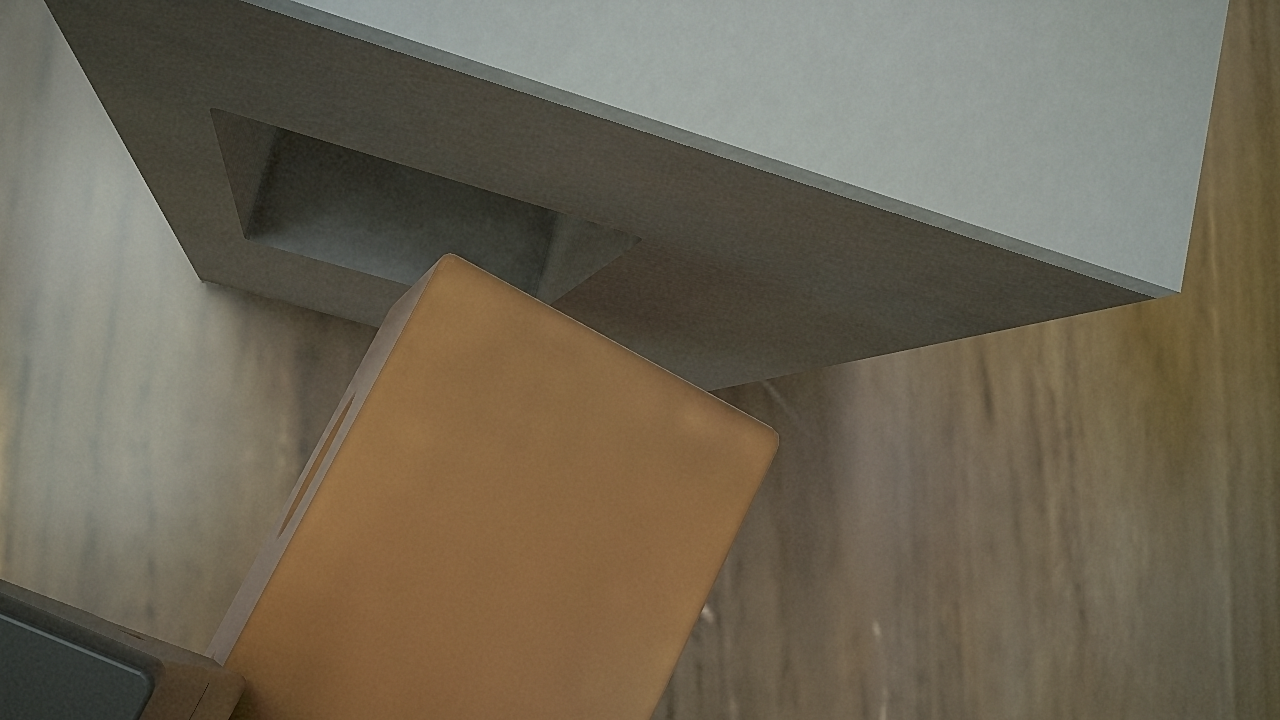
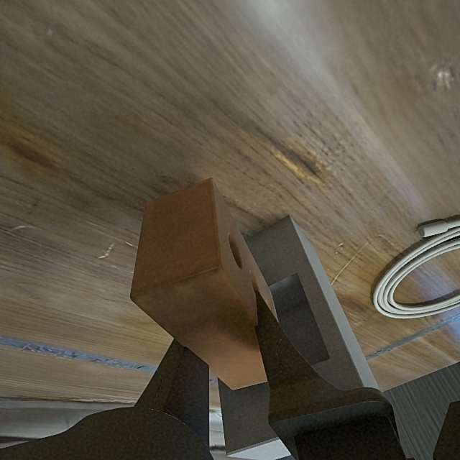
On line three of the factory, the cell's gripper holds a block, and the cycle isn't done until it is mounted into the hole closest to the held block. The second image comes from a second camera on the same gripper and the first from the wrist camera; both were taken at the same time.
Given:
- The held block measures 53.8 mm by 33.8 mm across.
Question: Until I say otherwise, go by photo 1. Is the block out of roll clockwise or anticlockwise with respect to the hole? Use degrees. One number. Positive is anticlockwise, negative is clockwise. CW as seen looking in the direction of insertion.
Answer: -2
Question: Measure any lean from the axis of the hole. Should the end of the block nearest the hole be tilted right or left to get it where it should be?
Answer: left
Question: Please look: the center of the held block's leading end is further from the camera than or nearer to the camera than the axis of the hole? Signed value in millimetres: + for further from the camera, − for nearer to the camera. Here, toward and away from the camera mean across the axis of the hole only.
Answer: -3.4
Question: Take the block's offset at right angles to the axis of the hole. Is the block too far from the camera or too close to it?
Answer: Too close to the camera, by 3.4 mm.
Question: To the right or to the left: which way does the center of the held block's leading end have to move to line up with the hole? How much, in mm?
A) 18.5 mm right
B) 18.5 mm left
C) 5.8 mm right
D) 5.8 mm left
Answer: B
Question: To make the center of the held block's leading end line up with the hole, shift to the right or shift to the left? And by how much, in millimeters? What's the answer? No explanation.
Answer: Left, 18.5 mm
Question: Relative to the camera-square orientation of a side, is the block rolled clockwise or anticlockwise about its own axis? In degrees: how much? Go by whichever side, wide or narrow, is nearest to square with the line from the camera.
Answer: Clockwise, 10 degrees
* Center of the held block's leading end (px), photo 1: (557, 355)
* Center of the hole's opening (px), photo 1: (408, 238)
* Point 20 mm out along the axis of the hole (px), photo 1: (360, 417)
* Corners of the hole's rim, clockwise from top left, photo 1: (208, 105), (645, 238), (529, 318), (244, 239)
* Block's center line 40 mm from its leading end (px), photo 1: (379, 705)
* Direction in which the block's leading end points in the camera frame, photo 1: [0.44, -0.88, 0.16]
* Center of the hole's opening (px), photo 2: (284, 323)
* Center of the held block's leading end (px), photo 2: (253, 337)
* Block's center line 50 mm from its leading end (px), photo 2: (223, 294)
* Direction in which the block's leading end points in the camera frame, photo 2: [0.36, 0.66, 0.66]
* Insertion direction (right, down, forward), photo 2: [0.55, 0.54, 0.64]
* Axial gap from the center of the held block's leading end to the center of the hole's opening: 8.8 mm
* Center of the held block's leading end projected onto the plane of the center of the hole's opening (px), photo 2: (260, 341)
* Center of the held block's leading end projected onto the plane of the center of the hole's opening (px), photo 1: (577, 277)
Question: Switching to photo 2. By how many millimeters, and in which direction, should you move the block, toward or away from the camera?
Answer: 6.7 mm toward the camera
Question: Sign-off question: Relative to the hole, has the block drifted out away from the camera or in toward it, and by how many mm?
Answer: Out away from the camera, 6.7 mm
